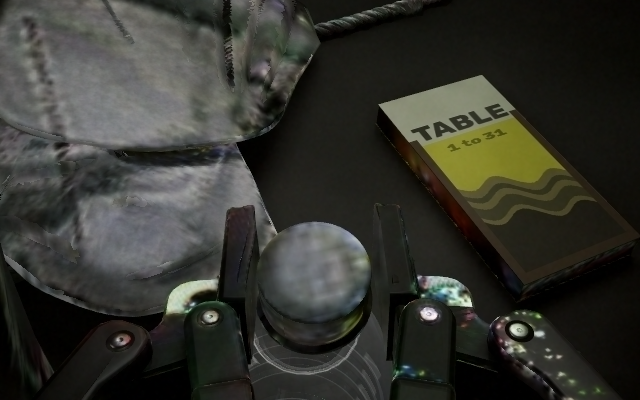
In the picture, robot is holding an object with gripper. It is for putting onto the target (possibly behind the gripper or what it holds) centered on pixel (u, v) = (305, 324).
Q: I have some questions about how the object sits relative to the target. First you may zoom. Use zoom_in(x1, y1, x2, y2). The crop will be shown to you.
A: zoom_in(180, 120, 460, 400)
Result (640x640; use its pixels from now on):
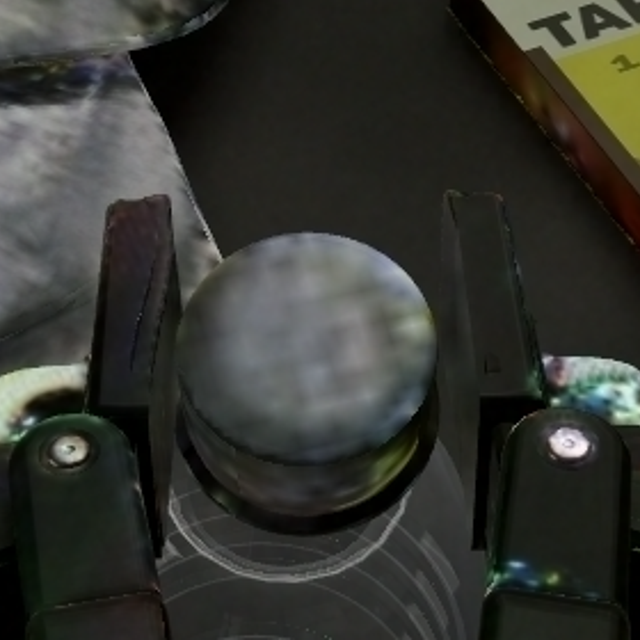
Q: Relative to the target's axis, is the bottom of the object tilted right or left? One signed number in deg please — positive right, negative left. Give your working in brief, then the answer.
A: Bottom at (306, 411)
10 mm back along its center line: (305, 374)
If it were straight, that would be at (310, 362)
The difference has a component of 4.0 px left
At about 8.6 px/mm, that's 4.0 / 8.6 = 0.5 mm
Its back end leans asin(0.5 / 10) = 3° that way, so its bottom points right
Answer: 3
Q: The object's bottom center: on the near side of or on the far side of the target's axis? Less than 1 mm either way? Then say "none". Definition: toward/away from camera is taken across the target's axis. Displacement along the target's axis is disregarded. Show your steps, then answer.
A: Bottom at (306, 411), target at (286, 467)
Gap along the axis ≈ 18.0 mm
Pushed straight on, it lands at (299, 491)
Its miss has a component of 22.4 px to the near side
Scale that way ≈ 6.62 px/mm
Offset = 22.4 / 6.62 = 3.4 mm
Answer: near side
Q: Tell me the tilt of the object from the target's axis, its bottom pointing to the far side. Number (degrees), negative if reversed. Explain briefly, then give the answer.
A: Bottom at (306, 411)
10 mm back along its center line: (305, 374)
If it were straight, that would be at (310, 362)
The difference has a component of 11.6 px to the near side
At about 7.0 px/mm, that's 11.6 / 7.0 = 1.7 mm
Its back end leans asin(1.7 / 10) = 10° that way, so its bottom points to the far side
Answer: 10
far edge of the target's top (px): (295, 353)
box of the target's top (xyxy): [145, 353, 426, 595]
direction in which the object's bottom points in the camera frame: [0.00, 0.54, 0.84]
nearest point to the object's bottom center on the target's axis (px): (292, 387)
